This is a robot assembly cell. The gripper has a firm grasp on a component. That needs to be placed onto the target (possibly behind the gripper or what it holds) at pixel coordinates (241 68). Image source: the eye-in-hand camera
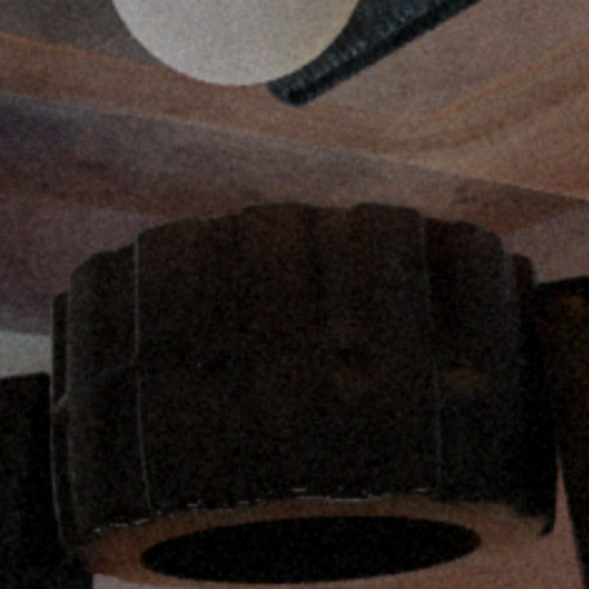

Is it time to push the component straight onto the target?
Not yet. Tilt the component's back end 6° to the far side, pivoting on its leading end. Shift the component 6 mm left. Then slide it straight on.
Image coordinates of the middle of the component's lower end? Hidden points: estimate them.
(296, 308)
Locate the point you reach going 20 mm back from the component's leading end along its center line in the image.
(304, 459)
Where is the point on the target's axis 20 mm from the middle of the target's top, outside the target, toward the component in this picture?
(247, 209)
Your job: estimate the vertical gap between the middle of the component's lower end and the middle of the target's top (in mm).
34
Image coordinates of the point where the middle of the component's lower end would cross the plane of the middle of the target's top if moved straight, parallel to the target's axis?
(282, 66)
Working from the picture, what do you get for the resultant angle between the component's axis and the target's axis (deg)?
6
